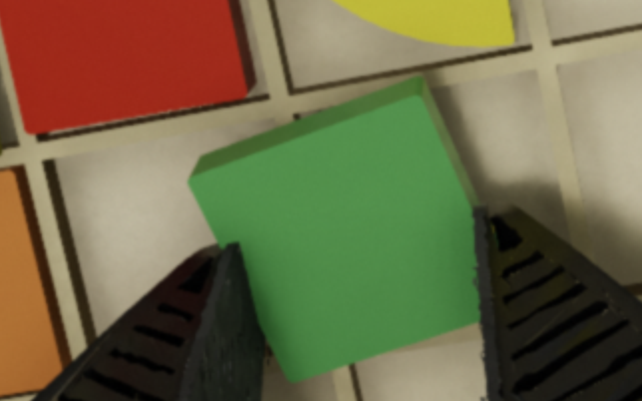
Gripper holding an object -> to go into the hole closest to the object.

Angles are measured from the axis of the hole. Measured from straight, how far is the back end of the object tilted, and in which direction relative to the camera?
8.1°, away from the camera

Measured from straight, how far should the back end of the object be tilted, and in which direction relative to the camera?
8.1°, toward the camera

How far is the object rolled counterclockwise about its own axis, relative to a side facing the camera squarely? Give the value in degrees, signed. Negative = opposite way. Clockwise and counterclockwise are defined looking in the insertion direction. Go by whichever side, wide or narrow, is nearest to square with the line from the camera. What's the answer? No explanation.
34.0

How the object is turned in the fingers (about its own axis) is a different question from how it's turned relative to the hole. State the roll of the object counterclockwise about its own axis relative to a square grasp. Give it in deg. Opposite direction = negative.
12.0

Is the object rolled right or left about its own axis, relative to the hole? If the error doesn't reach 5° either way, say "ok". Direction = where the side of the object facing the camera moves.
left

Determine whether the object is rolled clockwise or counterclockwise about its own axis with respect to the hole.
counterclockwise

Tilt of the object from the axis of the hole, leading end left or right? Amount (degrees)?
left, 3.6°

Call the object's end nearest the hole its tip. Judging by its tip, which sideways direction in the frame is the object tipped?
Left

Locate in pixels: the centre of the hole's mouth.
[438, 209]

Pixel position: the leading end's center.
[357, 220]

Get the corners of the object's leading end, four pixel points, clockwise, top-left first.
[196, 157], [422, 74], [515, 283], [296, 356]

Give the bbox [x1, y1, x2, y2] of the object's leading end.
[196, 74, 515, 356]

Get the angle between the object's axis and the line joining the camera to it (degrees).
30.8°

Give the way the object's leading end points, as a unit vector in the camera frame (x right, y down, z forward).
[0.06, -0.26, 0.96]

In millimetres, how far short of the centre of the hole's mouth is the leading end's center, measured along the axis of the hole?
6.3 mm

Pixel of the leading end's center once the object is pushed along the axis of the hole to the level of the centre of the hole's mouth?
[364, 199]
